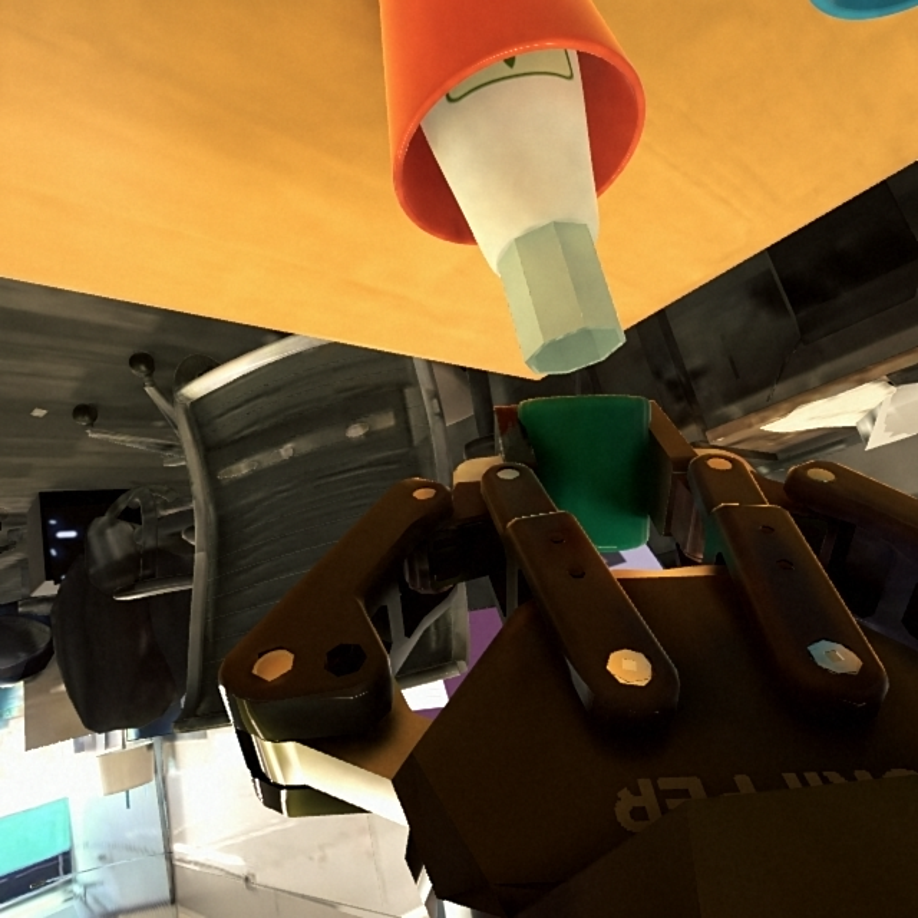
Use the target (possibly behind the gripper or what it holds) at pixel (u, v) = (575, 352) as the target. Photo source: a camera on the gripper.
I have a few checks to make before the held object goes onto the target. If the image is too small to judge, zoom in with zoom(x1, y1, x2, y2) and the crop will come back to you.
zoom(400, 310, 750, 660)
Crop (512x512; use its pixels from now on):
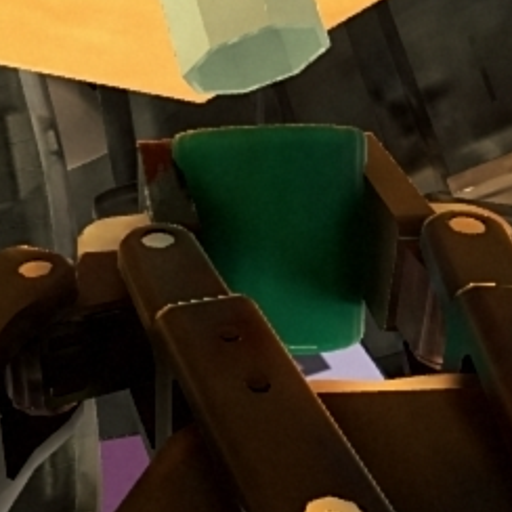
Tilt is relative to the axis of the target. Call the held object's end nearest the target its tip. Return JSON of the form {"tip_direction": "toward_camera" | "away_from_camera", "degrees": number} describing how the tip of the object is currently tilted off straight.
{"tip_direction": "toward_camera", "degrees": 14}
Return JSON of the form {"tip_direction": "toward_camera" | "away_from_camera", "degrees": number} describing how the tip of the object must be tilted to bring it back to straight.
{"tip_direction": "away_from_camera", "degrees": 14}
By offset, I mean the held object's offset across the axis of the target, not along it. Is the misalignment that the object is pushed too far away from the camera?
No
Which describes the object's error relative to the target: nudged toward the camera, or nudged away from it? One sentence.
It's nudged toward the camera.
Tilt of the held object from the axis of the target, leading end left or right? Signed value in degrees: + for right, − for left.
16
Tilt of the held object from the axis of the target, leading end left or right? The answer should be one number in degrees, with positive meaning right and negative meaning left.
16
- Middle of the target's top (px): [256, 61]
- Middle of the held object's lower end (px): [266, 131]
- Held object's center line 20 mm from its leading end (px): [267, 240]
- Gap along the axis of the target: 15 mm
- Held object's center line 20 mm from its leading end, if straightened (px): [298, 234]
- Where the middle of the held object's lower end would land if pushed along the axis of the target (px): [244, 58]
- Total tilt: 21°
